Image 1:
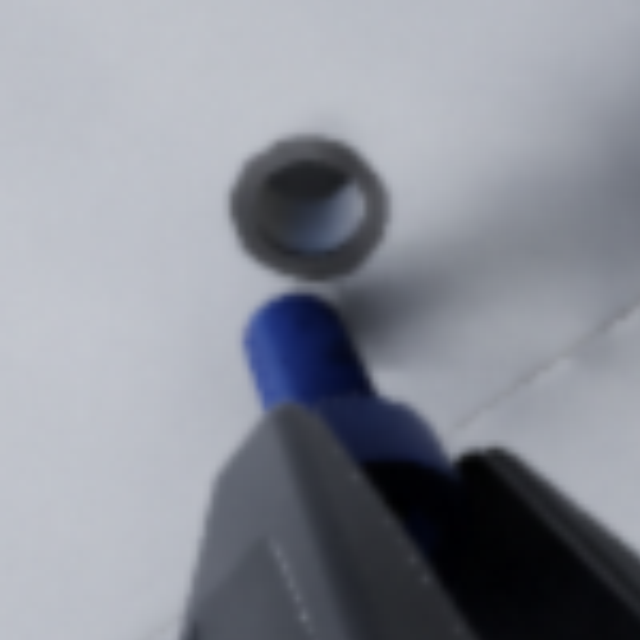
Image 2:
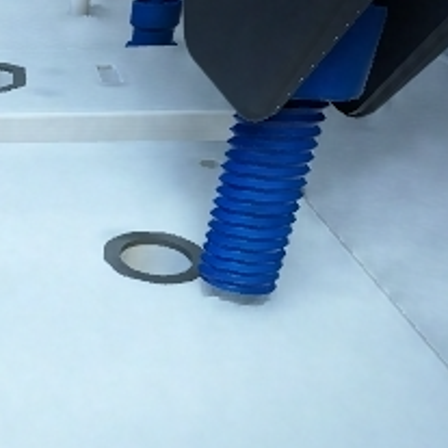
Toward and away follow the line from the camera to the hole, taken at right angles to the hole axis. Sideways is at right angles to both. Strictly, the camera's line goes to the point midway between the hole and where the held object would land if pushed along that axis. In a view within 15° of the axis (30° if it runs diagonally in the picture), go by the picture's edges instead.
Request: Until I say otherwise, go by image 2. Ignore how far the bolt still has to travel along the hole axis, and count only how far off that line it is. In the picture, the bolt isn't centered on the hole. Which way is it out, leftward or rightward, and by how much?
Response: Rightward, 9.1 mm
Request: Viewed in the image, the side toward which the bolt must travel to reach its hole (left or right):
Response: Left
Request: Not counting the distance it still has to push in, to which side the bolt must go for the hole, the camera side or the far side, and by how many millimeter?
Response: To the far side, 5.2 mm.
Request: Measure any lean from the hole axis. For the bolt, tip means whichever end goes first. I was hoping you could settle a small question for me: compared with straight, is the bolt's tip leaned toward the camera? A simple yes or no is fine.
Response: Yes
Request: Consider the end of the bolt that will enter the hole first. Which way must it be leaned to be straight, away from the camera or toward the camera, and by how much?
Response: Away from the camera, 12°
